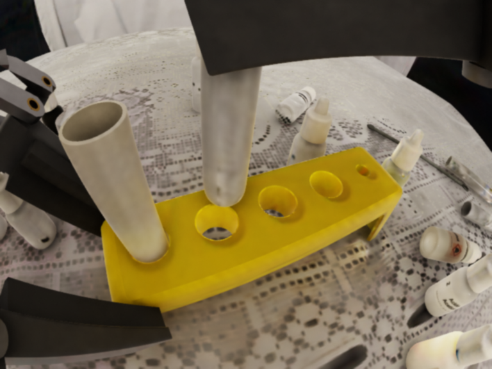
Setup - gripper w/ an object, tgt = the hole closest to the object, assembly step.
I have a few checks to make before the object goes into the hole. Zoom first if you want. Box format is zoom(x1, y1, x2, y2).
zoom(120, 50, 360, 290)
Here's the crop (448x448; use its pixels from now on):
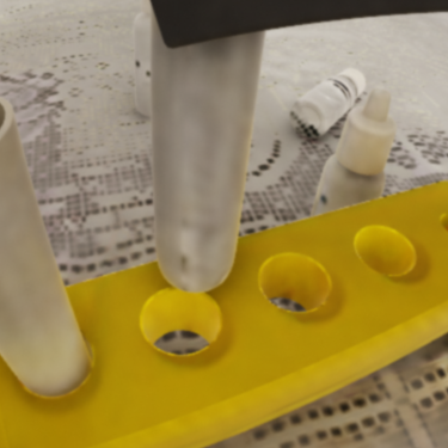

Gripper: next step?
Tilt the object's rear end 5 degrees to the near side, pivoting on its leading end. Move the object 2.7 mm left and 8.7 mm to the near side. Then slide it straight in.

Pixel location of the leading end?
(194, 273)

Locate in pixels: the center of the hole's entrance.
(181, 319)

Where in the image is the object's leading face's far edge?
(194, 251)

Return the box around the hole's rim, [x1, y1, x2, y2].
[142, 287, 220, 353]

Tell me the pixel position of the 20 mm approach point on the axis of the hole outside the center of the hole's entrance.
(180, 255)

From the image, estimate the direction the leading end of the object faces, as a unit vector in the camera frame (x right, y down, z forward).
[-0.09, 0.72, 0.68]

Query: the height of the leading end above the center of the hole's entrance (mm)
4.2 mm

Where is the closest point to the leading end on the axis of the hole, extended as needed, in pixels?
(180, 307)

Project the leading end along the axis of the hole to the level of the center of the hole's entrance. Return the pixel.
(194, 285)
